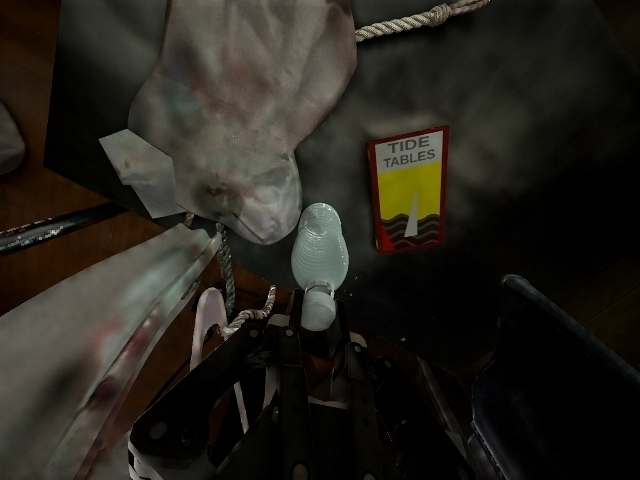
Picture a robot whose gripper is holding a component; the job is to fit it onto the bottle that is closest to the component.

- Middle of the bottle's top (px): x=319, y=296
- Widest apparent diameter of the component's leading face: 38 px
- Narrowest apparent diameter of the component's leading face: 29 px
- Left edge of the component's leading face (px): x=297, y=306
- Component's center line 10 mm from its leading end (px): x=316, y=315
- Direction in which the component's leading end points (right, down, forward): [-0.01, -0.44, 0.90]
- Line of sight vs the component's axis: 43°
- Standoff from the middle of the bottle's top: 11.6 mm
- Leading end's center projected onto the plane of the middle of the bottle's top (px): x=316, y=296
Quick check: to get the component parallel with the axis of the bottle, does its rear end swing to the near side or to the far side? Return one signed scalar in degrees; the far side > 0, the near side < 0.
-1
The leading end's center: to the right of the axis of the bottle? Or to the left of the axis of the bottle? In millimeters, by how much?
2.9 mm left
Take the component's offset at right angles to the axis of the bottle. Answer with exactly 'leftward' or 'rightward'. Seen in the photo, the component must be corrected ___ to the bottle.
rightward
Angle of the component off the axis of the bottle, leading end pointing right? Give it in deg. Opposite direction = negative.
0
